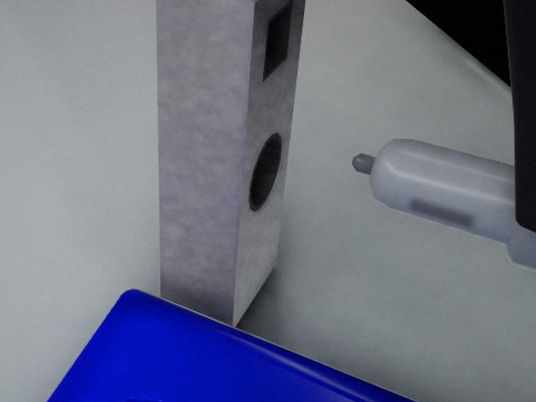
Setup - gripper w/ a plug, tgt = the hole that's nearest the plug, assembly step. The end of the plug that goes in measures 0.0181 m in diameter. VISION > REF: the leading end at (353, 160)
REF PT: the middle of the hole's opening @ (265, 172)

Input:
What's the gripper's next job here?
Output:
Shift the plug 9.5 mm toward the bottom of the picture and 2.5 mm further from the camera. Then guide it straight in.
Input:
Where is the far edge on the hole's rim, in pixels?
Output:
(275, 174)
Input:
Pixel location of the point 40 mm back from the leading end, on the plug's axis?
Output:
(511, 205)
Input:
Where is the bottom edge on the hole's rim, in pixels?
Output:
(255, 206)
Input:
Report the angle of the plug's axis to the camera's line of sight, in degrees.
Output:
80°
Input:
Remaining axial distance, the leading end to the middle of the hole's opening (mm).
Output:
22.2 mm
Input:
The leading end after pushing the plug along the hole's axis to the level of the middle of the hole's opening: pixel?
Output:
(273, 137)
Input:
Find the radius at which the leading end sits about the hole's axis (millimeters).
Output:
9.9 mm
